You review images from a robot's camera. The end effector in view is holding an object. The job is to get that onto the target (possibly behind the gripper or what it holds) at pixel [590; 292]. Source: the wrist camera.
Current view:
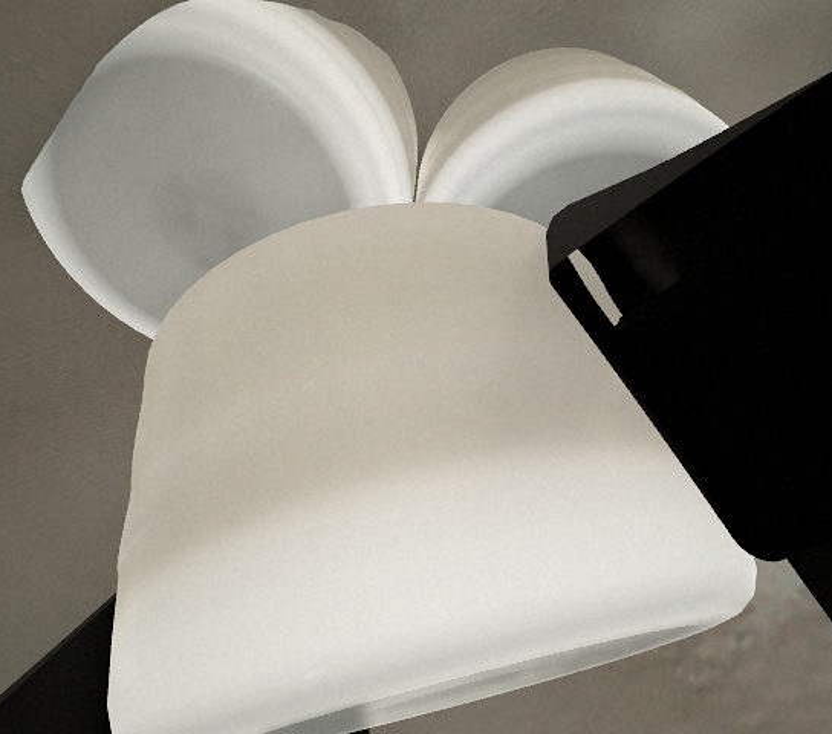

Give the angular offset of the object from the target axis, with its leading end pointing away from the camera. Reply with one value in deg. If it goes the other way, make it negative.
-18
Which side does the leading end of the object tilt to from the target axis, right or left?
Left
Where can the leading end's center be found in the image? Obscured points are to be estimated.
x=394, y=391
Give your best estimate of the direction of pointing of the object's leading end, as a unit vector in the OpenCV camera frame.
[-0.21, -0.79, 0.58]
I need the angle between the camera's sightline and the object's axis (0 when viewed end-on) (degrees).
56 degrees
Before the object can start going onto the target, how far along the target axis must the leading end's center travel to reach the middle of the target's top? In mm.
18.8 mm
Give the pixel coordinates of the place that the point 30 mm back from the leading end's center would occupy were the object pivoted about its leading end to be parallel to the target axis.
x=368, y=653
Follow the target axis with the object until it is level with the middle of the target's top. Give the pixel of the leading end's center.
x=403, y=310
